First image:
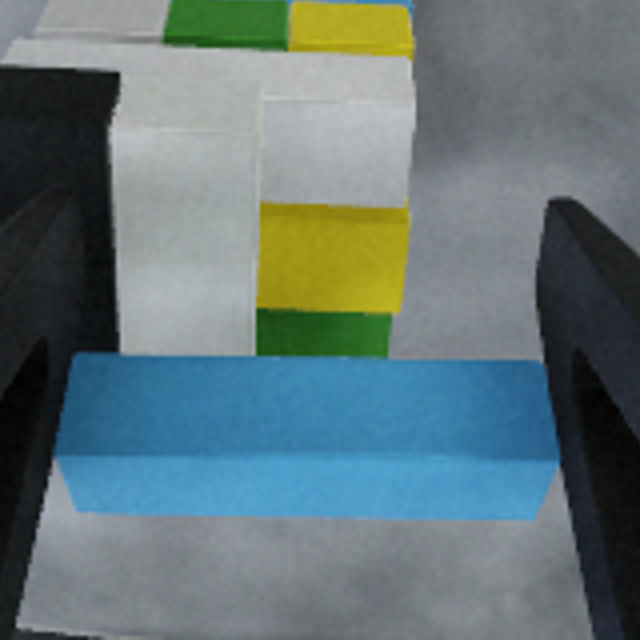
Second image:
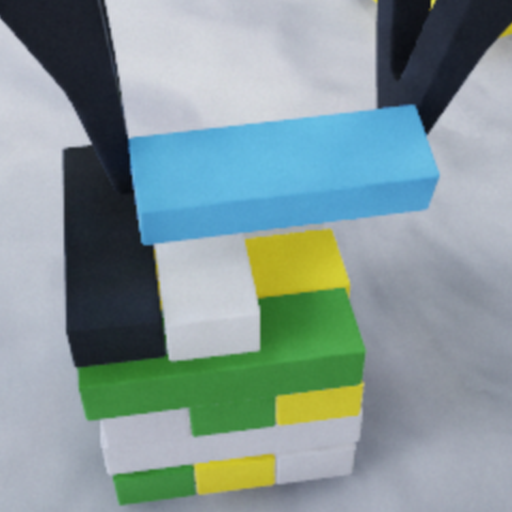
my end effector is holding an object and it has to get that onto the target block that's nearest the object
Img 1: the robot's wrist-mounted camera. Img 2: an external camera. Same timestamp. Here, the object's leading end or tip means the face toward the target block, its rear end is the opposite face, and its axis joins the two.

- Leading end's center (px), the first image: (306, 389)
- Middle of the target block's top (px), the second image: (292, 260)
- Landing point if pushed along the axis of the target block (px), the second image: (277, 262)
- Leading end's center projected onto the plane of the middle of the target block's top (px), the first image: (309, 266)
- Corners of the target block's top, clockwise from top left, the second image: (234, 238), (332, 225), (353, 284), (248, 298)
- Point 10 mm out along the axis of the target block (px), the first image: (331, 334)
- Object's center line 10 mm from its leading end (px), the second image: (282, 156)
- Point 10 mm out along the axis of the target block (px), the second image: (293, 222)
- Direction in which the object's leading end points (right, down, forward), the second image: [-0.01, 0.50, 0.86]
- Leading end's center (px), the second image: (278, 191)
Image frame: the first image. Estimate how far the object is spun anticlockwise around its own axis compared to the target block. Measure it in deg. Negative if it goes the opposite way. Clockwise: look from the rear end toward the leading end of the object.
+0.6
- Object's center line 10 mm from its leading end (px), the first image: (306, 488)
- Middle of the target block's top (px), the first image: (331, 268)
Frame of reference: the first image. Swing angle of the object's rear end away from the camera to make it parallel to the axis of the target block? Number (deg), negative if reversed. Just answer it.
-13.4
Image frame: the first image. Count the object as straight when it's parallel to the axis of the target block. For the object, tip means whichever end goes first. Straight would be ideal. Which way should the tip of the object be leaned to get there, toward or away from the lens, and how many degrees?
Away from the lens, 13.4°
